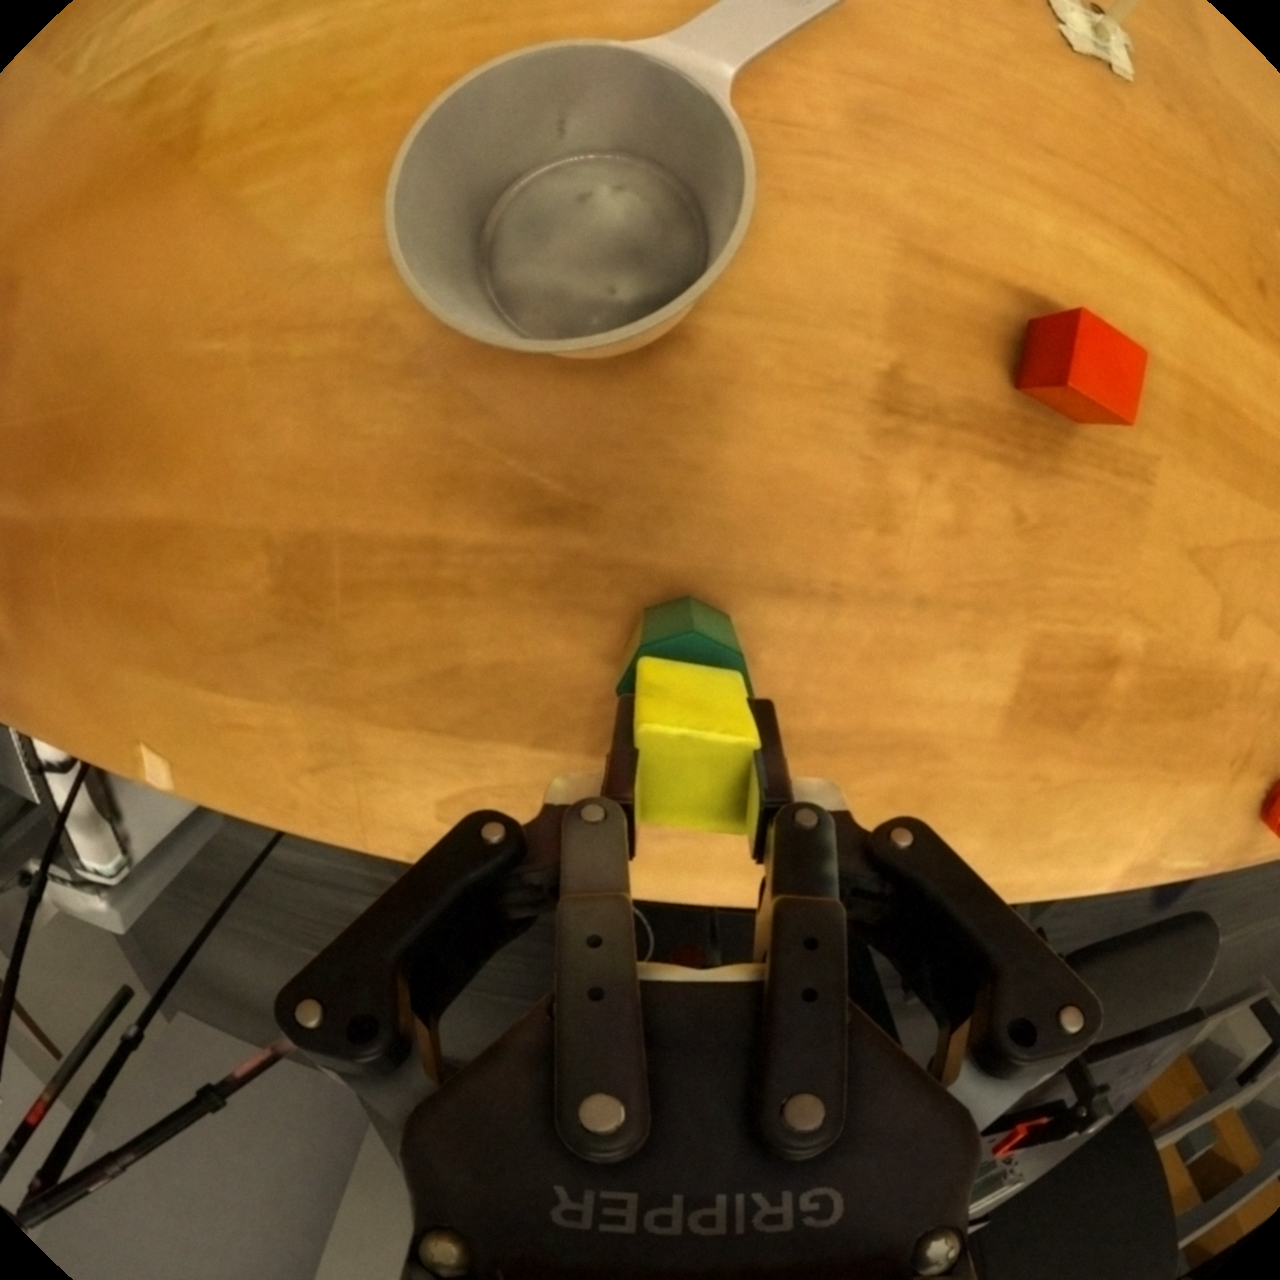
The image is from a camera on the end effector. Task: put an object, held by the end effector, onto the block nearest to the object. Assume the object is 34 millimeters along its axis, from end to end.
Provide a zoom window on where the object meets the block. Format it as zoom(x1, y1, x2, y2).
zoom(500, 550, 800, 850)
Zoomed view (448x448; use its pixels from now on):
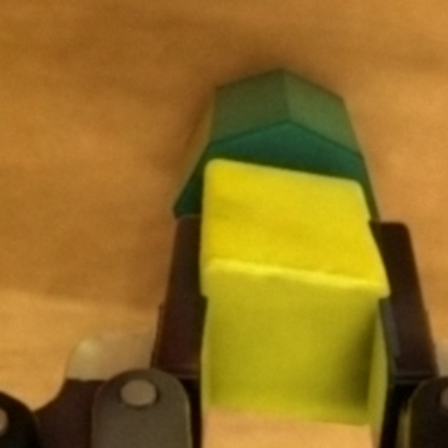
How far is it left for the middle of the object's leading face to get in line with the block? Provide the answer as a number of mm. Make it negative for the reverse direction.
0.5
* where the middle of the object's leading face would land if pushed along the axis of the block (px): (281,229)
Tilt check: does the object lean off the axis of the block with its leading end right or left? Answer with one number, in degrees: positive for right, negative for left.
0
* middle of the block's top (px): (278,221)
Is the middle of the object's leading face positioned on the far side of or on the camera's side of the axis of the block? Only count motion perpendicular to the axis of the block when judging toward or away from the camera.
far side
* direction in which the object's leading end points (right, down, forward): [0.03, -0.41, 0.91]
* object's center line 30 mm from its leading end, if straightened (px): (288,322)
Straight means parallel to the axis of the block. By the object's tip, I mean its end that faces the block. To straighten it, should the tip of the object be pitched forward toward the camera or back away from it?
The tip should be pitched back away from the camera.
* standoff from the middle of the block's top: 3.4 mm
